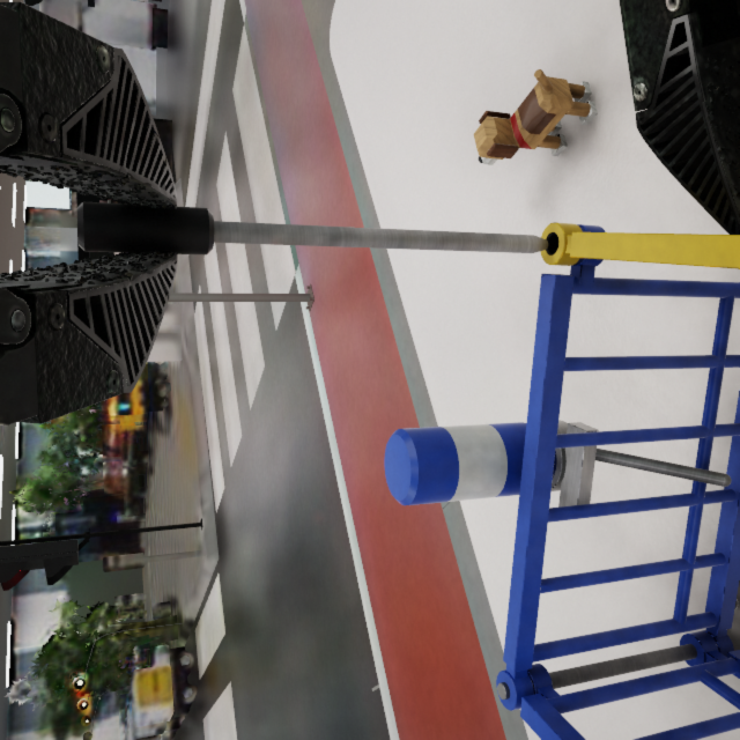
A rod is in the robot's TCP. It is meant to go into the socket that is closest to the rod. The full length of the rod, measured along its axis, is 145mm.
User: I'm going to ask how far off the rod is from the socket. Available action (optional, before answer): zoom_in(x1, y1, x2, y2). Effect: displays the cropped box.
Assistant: zoom_in(470, 170, 590, 290)
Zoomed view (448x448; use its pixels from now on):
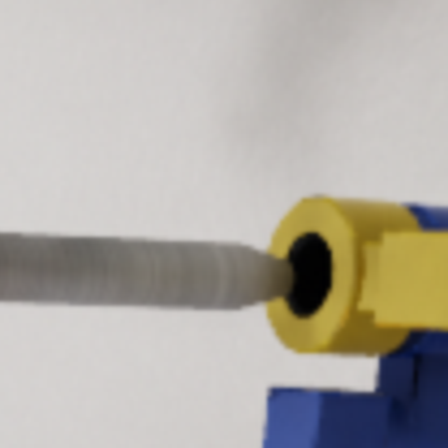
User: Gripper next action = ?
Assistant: Move the rod 0.0016 m nearer to the camera. Then slide it straight in.
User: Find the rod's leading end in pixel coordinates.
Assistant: (283, 278)
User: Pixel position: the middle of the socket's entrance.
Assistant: (307, 275)
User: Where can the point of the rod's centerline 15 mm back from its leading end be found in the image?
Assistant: (137, 273)
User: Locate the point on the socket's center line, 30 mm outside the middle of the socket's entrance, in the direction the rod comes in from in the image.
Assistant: (12, 259)
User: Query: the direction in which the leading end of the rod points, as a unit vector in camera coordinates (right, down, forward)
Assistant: [0.94, -0.03, 0.34]
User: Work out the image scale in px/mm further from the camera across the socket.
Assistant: 6.7
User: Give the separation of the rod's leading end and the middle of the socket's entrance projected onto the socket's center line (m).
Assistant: 0.0014
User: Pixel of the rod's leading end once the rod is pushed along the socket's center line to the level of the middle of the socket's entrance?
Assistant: (296, 279)
